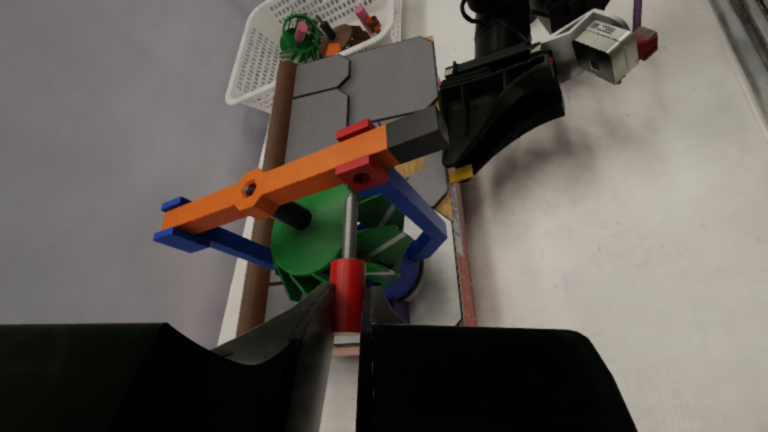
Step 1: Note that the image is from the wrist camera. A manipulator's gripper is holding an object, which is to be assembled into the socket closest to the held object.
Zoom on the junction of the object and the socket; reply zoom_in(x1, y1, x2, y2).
zoom_in(280, 120, 410, 250)
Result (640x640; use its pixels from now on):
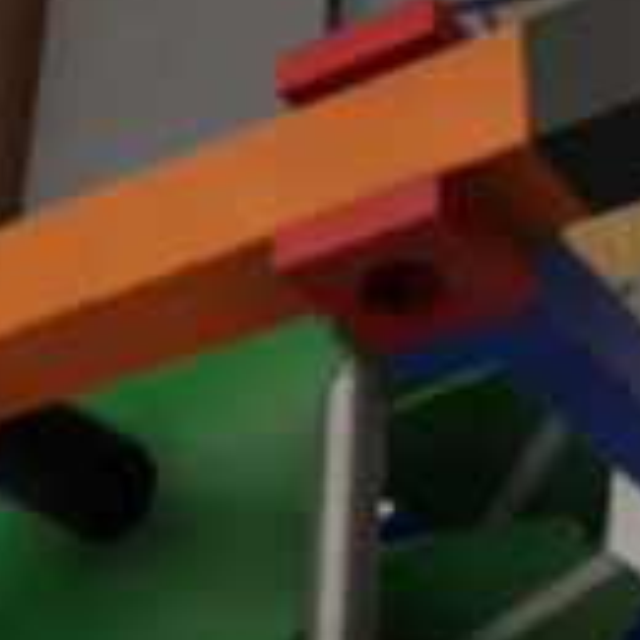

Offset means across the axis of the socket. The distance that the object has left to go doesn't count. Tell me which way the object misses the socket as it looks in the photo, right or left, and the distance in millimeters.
Left, 4.9 millimeters

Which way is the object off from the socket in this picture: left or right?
left

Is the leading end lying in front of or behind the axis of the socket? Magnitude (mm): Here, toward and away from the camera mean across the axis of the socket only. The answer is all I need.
0.9 mm in front

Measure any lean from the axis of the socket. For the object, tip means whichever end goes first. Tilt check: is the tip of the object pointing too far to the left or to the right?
right

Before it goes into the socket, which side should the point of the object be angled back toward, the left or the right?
It should be angled back toward the left.

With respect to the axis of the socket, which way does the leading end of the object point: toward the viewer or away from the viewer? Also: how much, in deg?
3° toward

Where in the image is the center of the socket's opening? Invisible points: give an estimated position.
(404, 288)

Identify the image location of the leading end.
(352, 365)

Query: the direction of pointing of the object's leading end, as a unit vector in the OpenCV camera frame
[0.00, -0.91, 0.41]

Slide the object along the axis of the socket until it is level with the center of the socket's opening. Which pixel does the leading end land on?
(352, 283)
